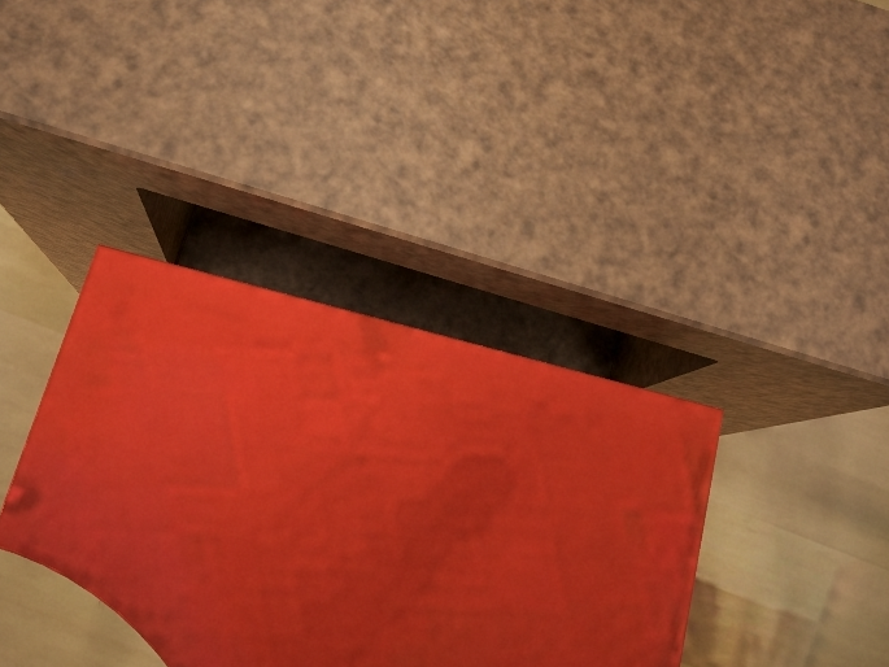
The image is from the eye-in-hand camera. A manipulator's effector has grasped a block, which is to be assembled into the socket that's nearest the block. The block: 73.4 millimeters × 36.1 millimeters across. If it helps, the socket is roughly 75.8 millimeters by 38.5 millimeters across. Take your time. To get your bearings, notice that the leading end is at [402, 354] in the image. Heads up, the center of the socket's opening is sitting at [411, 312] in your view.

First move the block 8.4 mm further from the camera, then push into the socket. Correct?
No. Twist the block 6 degrees clockwise, as seen from its tail end. Then make that move, and guide it straight in.

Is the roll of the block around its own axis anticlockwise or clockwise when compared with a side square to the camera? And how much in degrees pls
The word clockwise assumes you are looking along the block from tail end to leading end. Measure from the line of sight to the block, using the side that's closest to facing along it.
0 degrees

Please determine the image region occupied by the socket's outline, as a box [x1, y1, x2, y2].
[135, 186, 720, 400]

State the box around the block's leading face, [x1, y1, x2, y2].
[96, 241, 726, 437]

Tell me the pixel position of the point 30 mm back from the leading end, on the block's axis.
[341, 582]

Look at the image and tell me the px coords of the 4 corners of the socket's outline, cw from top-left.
[135, 186], [720, 361], [606, 400], [171, 273]

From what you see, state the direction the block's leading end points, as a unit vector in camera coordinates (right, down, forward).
[0.25, -0.94, 0.24]

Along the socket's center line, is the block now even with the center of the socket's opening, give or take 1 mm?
No

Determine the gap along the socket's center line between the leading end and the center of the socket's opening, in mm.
8.2 mm

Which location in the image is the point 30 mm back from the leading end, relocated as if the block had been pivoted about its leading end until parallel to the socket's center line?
[340, 582]

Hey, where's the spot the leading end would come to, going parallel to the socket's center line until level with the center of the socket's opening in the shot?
[417, 296]

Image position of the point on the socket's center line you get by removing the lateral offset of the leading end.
[397, 365]

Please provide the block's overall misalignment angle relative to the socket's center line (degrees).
2 degrees
